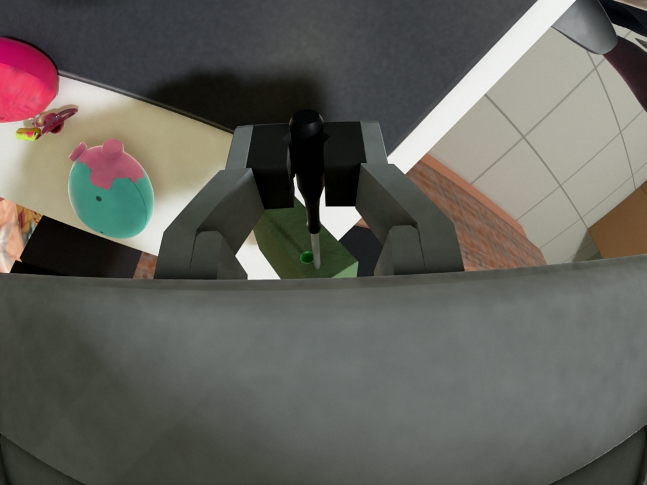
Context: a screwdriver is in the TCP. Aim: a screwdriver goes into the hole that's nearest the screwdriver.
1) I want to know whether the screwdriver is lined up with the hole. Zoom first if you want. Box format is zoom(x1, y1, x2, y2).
zoom(280, 200, 380, 300)
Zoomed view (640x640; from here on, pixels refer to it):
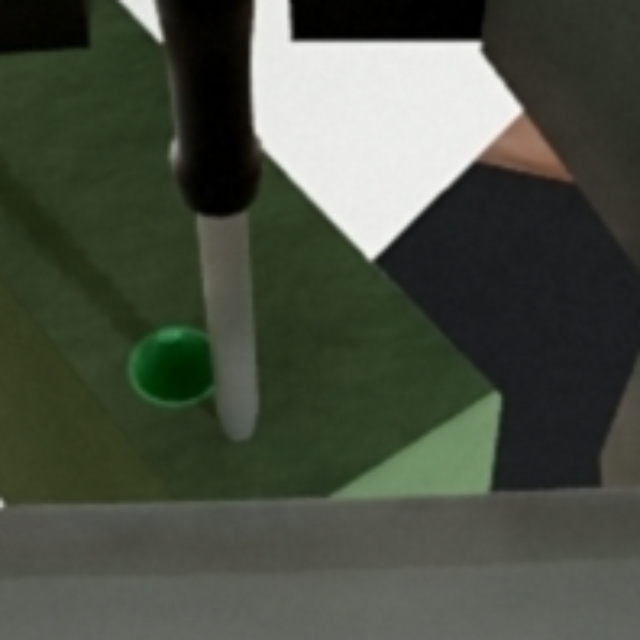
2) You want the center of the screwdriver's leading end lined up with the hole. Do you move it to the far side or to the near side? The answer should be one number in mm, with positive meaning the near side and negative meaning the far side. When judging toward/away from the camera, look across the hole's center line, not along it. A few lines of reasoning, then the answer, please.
Leading end at [239, 436], hole at [176, 366]
Gap along the axis ≈ 0.1 mm
Pushed straight in, it lands at [239, 436]
Its miss has a component of 76.2 px to the near side
Scale that way ≈ 10.63 px/mm
Offset = 76.2 / 10.63 = 7.2 mm
Final answer: -7.2
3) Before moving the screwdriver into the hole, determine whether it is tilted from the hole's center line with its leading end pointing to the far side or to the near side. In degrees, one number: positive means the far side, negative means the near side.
8
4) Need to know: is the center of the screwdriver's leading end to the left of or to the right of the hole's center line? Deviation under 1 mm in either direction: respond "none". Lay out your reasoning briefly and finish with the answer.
Leading end at [239, 436], hole at [176, 366]
Gap along the axis ≈ 0.1 mm
Pushed straight in, it lands at [239, 436]
Its miss has a component of 56.1 px right
Scale that way ≈ 12.85 px/mm
Offset = 56.1 / 12.85 = 4.4 mm
Final answer: right
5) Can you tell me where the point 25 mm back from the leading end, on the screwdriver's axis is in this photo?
[226, 272]
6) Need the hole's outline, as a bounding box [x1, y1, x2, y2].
[133, 331, 219, 401]
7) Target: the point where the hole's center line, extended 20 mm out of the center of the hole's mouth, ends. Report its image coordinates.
[157, 203]
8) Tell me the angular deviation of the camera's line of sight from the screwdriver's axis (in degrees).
25
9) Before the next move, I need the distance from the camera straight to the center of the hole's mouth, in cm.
15.0 cm
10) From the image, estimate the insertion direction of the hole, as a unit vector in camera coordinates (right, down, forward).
[0.02, 0.61, 0.79]
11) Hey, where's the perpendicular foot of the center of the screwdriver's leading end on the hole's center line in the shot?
[176, 365]
